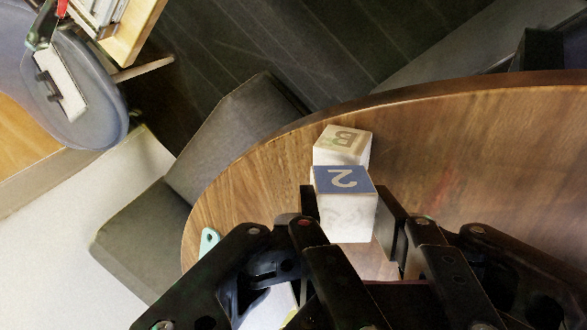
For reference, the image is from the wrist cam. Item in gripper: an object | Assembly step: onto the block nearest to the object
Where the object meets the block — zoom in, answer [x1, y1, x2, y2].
[260, 110, 400, 250]
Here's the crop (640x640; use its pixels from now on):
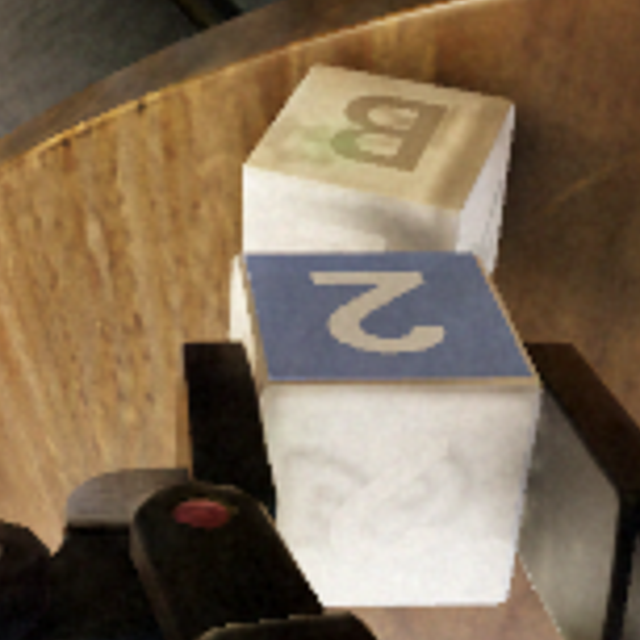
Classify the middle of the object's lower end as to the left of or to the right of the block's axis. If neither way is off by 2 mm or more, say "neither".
right
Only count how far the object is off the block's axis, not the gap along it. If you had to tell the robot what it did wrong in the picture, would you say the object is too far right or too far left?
I'd say it's too far right.
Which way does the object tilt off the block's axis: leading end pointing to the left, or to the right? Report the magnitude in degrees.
left, 22°
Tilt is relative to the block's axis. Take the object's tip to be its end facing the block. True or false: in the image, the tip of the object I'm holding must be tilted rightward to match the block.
True
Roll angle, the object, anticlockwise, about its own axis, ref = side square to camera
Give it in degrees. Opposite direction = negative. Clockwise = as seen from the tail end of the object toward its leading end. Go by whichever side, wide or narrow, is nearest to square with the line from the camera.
-19
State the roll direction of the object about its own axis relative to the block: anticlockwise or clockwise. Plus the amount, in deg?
clockwise, 2°
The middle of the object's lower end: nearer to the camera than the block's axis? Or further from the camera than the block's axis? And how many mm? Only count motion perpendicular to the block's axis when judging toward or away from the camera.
nearer, 2.9 mm
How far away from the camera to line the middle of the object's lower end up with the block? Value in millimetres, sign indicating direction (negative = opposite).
2.9
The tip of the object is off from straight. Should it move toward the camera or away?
toward
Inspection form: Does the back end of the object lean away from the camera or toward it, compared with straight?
The back end leans 18° toward the camera.
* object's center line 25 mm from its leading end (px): (382, 476)
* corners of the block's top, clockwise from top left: (239, 165), (463, 212), (443, 391), (239, 339)
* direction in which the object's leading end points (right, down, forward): [-0.05, -0.47, 0.88]
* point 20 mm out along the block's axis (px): (293, 373)
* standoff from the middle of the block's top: 15.6 mm
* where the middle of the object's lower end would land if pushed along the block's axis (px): (383, 281)
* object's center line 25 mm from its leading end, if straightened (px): (277, 490)
